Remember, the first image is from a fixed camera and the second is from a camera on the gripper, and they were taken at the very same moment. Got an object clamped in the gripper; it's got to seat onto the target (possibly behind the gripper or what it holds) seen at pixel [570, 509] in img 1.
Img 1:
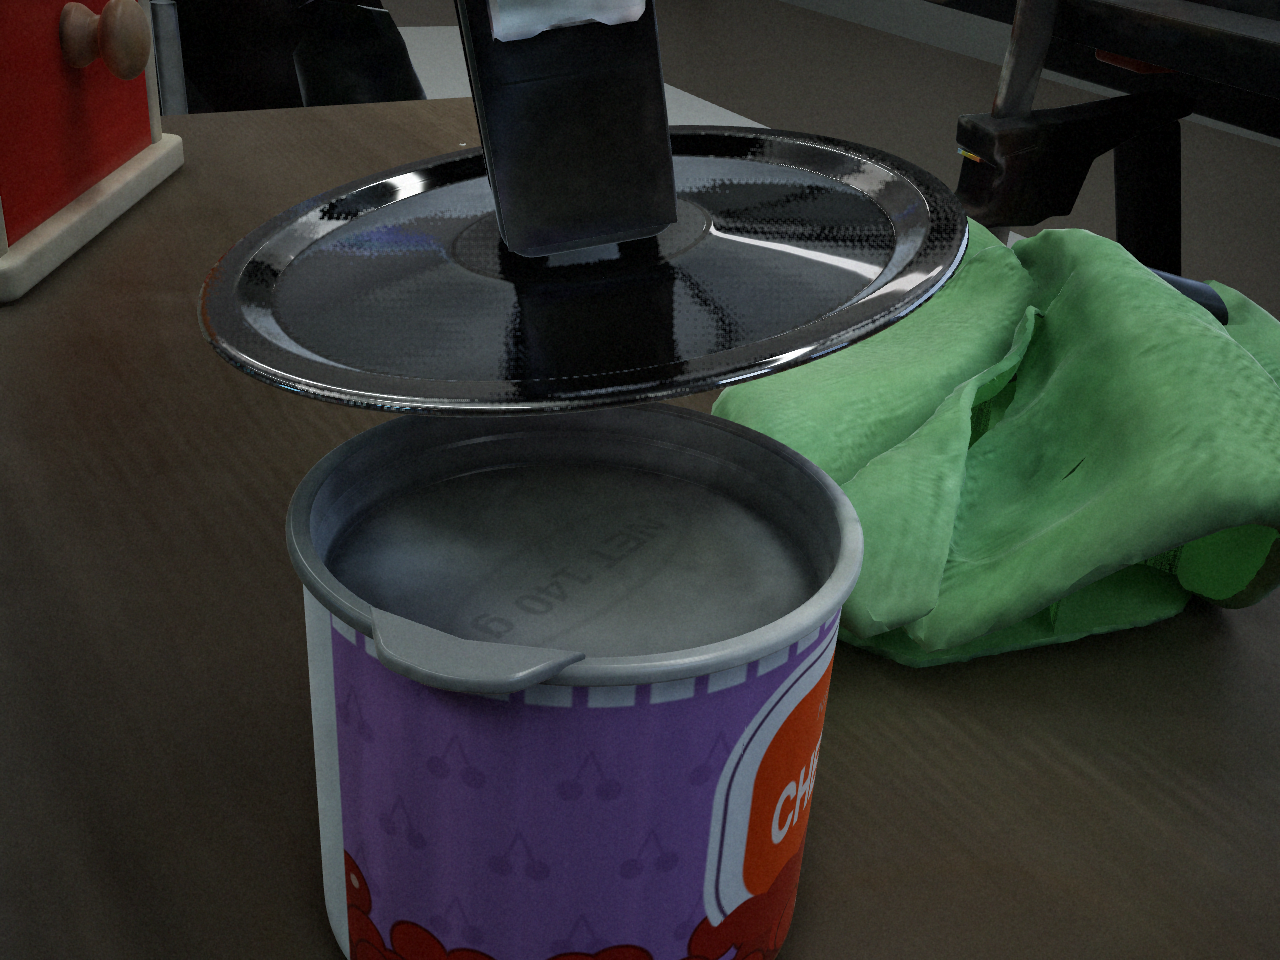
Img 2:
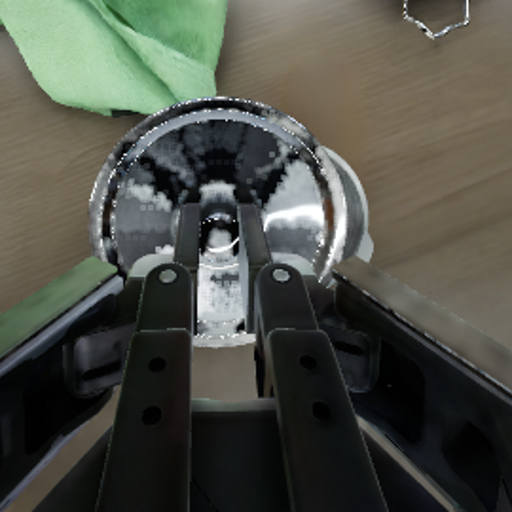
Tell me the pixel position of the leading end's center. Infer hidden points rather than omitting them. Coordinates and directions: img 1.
(583, 252)
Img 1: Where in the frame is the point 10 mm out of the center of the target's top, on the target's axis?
(573, 430)
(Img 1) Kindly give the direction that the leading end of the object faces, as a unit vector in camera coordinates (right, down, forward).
[0.09, 0.87, 0.49]
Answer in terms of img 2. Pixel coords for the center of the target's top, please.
(298, 220)
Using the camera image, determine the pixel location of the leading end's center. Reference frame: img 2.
(219, 222)
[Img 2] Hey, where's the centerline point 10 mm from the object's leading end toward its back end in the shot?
(219, 236)
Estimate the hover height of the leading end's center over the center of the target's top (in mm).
19.4 mm
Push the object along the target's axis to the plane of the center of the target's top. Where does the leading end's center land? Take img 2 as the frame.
(218, 207)
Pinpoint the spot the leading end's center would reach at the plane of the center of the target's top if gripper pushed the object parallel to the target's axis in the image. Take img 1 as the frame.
(577, 388)
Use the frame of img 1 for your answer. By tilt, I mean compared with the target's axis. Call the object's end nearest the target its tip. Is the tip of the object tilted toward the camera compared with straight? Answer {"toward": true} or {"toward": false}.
{"toward": false}
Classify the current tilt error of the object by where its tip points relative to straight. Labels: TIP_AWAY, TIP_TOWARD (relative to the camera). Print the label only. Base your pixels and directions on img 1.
TIP_AWAY
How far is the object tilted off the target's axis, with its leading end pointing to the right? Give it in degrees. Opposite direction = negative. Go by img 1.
9
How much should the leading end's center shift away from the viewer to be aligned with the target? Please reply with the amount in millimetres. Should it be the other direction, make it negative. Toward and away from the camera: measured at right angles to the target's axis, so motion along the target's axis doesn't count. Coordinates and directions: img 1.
-34.9
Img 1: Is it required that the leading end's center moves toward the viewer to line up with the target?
yes
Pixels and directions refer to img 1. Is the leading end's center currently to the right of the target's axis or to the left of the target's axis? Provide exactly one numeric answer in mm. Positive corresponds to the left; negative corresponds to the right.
-0.2
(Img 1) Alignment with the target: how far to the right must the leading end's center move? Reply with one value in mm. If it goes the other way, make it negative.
-0.2
